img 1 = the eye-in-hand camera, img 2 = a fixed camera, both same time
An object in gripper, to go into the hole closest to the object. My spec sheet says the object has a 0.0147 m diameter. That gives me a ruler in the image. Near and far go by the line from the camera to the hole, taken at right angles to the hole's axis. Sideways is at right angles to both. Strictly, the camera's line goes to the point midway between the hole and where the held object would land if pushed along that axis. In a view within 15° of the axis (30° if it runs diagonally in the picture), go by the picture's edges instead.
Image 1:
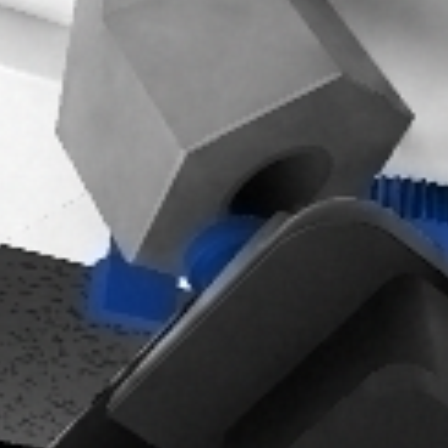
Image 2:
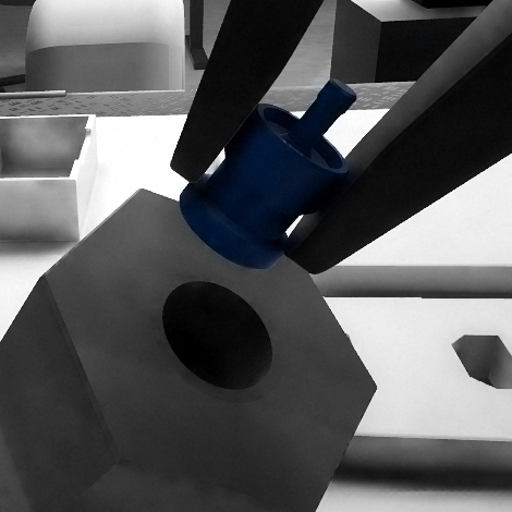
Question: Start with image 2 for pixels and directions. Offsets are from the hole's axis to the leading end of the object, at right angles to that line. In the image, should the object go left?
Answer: No
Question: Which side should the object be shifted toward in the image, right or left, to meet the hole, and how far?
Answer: Right, 8.1 mm
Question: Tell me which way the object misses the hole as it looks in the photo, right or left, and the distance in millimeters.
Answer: Left, 8.1 millimeters
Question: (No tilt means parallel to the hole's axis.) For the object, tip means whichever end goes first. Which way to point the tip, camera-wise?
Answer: Away from the camera.
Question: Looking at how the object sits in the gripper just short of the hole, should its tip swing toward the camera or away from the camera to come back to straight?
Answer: Its tip should swing 17° away from the camera.
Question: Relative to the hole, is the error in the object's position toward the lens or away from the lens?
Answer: Away from the lens
